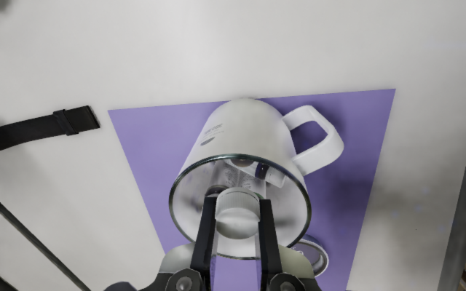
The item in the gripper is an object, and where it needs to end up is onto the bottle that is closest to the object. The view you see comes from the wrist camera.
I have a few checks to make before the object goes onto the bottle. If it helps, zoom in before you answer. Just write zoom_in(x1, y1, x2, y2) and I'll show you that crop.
zoom_in(150, 110, 290, 250)
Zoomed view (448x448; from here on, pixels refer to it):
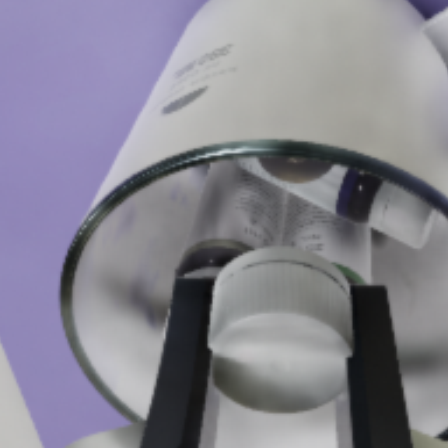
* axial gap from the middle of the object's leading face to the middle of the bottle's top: 32.8 mm
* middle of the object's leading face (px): (281, 297)
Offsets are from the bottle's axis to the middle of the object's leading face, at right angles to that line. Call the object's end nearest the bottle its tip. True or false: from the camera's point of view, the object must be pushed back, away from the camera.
False
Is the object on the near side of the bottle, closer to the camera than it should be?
No
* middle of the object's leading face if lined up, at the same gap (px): (281, 263)
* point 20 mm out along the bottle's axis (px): (288, 212)
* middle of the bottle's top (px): (296, 149)
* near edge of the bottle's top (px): (300, 112)
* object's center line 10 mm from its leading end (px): (280, 348)
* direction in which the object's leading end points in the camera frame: [0.03, -0.50, 0.87]
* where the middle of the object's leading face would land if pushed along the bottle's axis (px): (295, 179)
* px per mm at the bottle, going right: 5.2
